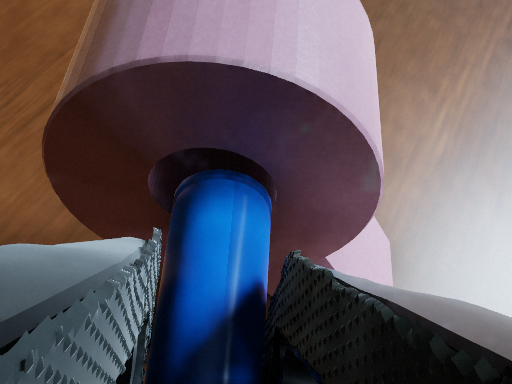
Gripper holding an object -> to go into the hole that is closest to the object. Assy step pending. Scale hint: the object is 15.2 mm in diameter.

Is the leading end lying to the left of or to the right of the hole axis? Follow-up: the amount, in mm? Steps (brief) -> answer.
Leading end at (222, 203), hole at (212, 190)
Gap along the axis ≈ 1.5 mm
Pushed straight in, it lands at (223, 195)
Its miss has a component of 11.9 px right
Scale that way ≈ 6.43 px/mm
Offset = 11.9 / 6.43 = 1.9 mm
Final answer: right, 1.9 mm
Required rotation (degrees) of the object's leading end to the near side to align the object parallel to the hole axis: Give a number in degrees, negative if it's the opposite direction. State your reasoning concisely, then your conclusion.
Leading end at (222, 203)
20 mm back along its center line: (211, 315)
If it were straight, that would be at (207, 321)
The difference has a component of 5.6 px to the near side
At about 3.31 px/mm, that's 5.6 / 3.31 = 1.7 mm
Its rear end leans asin(1.7 / 20) = 5° that way, so its leading end points to the far side
Final answer: 5
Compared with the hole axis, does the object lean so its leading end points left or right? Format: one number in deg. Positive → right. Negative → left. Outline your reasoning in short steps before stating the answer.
Leading end at (222, 203)
20 mm back along its center line: (211, 315)
If it were straight, that would be at (207, 321)
The difference has a component of 2.7 px right
At about 7.48 px/mm, that's 2.7 / 7.48 = 0.4 mm
Its rear end leans asin(0.4 / 20) = 1° that way, so its leading end points left
Final answer: -1
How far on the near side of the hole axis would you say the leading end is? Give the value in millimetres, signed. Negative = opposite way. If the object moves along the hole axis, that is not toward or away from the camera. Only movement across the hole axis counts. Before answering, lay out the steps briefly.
Leading end at (222, 203), hole at (212, 190)
Gap along the axis ≈ 1.5 mm
Pushed straight in, it lands at (223, 195)
Its miss has a component of 2.8 px to the far side
Scale that way ≈ 3.88 px/mm
Offset = 2.8 / 3.88 = 0.7 mm
Final answer: -0.7
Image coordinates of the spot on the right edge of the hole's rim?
(276, 199)
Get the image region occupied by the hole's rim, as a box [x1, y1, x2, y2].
[148, 147, 276, 227]
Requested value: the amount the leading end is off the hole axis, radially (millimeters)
2.0 mm
